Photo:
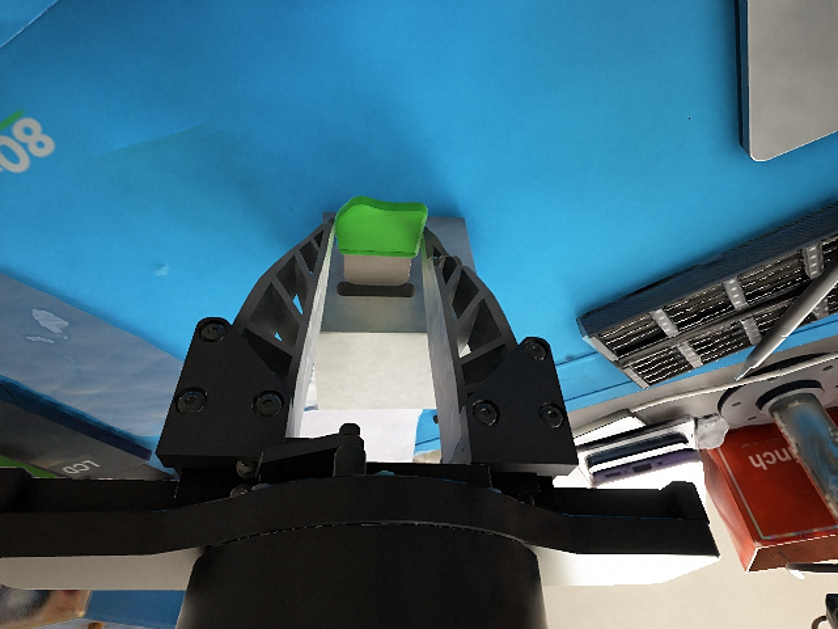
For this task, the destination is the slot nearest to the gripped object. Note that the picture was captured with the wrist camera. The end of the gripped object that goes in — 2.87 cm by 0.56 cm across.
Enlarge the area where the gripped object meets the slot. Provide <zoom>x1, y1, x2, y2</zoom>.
<zoom>290, 130, 490, 330</zoom>
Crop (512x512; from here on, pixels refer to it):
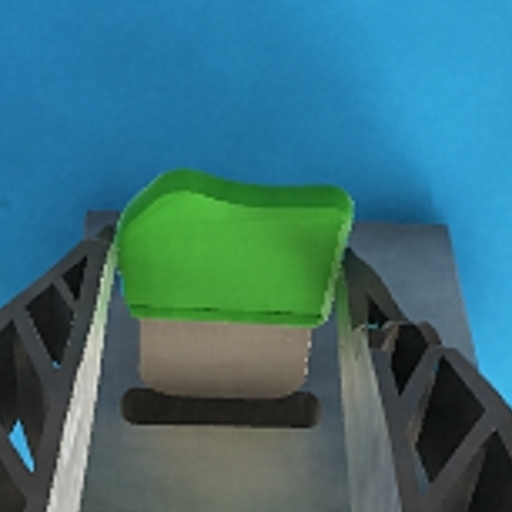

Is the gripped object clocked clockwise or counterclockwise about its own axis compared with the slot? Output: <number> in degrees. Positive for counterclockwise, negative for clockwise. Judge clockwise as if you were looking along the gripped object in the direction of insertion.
-1

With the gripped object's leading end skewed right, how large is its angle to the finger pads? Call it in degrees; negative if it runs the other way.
2

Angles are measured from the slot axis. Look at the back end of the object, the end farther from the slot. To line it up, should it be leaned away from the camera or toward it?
Away

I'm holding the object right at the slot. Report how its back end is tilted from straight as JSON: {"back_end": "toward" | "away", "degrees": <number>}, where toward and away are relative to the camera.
{"back_end": "toward", "degrees": 13}

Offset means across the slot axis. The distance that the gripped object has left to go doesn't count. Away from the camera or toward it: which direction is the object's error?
Away from the camera.

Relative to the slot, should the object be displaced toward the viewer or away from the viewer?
Toward the viewer

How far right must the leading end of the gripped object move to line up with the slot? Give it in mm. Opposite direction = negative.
0

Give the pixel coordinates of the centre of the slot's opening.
(222, 407)

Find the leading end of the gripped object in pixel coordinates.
(221, 397)

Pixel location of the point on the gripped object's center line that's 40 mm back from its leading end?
(232, 227)

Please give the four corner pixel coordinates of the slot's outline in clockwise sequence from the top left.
(121, 387), (320, 392), (323, 428), (118, 424)

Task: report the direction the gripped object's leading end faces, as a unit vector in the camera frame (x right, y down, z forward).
[-0.11, 0.49, 0.87]

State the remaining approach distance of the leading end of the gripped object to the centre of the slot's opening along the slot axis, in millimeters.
1 mm

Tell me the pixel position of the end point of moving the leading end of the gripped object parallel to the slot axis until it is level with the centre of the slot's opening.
(221, 399)

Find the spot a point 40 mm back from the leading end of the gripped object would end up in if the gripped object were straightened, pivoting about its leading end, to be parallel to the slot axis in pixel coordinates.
(233, 180)
